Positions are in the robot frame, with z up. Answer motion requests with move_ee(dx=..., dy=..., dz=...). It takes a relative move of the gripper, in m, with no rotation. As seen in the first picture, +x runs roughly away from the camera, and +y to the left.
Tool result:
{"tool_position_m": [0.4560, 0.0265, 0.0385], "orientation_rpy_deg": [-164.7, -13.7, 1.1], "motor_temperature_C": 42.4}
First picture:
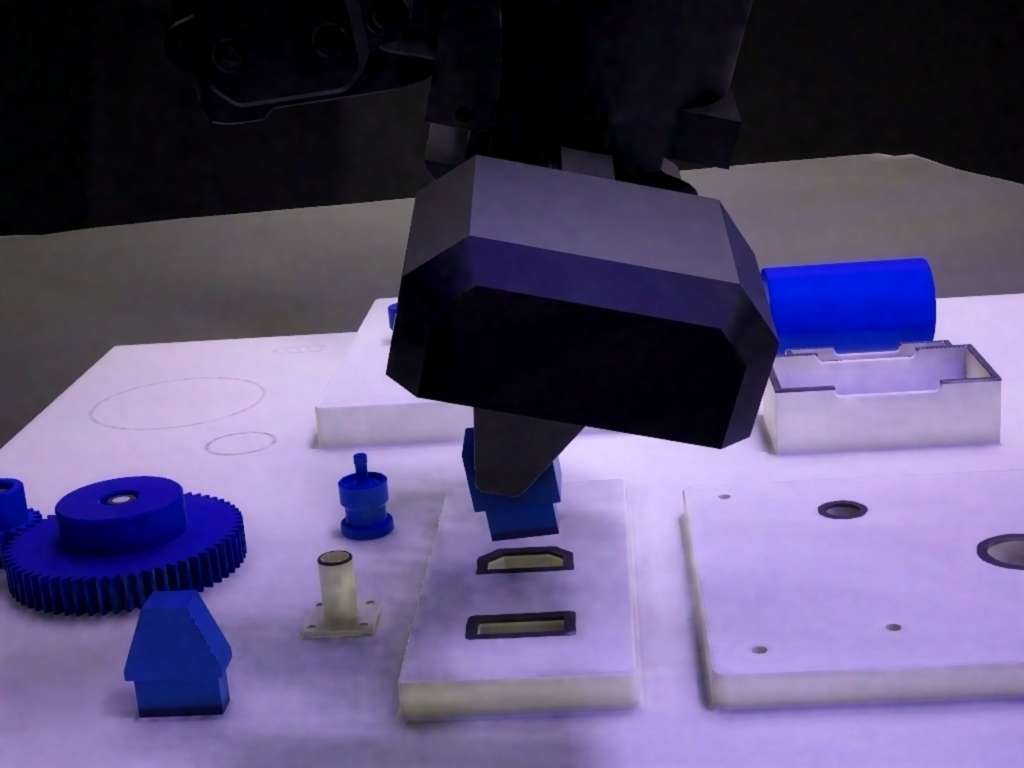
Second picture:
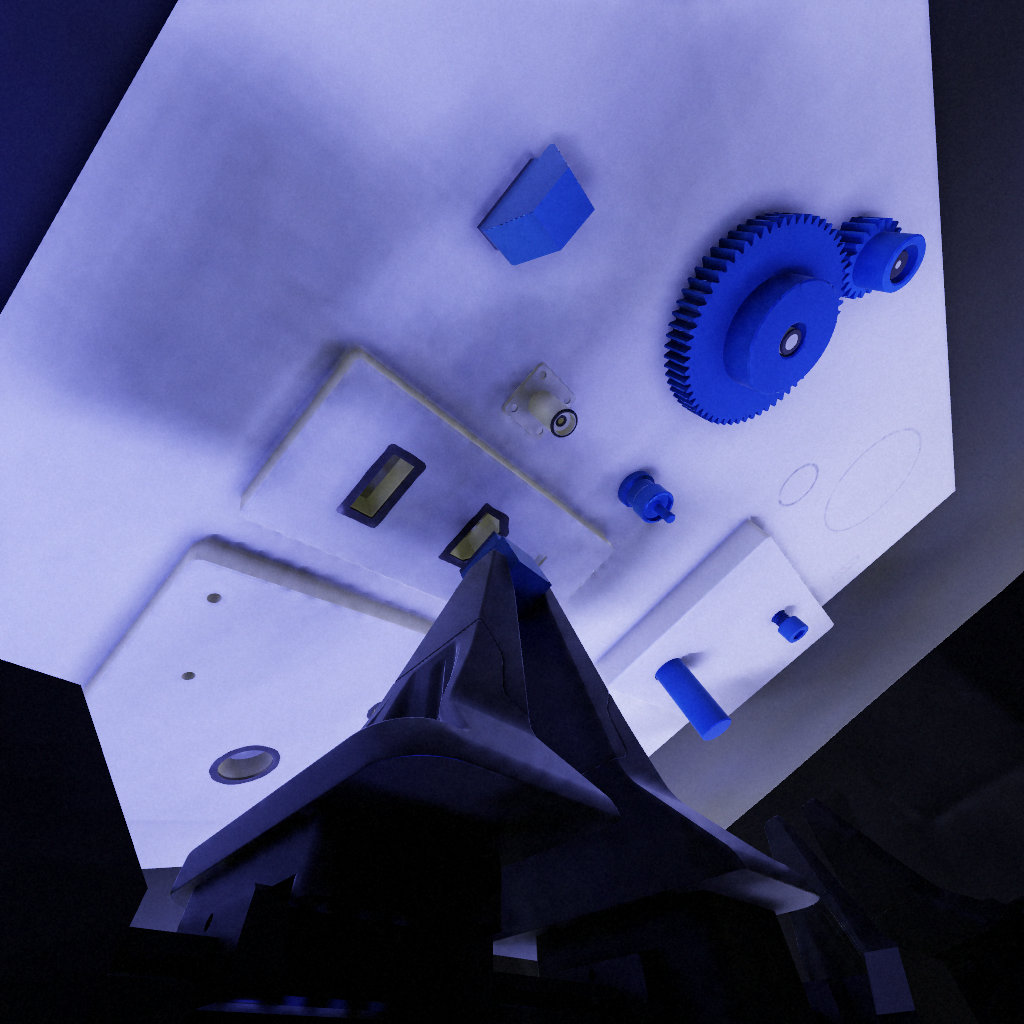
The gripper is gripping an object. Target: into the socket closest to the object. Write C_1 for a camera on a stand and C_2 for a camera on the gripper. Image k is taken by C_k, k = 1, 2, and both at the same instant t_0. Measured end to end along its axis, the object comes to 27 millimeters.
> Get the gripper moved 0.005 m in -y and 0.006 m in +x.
move_ee(dx=0.0060, dy=-0.0050, dz=0.0000)

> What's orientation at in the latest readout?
[-164.7, -13.7, 1.1]

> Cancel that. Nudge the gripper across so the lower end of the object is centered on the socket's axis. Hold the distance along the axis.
move_ee(dx=0.0000, dy=0.0007, dz=0.0000)
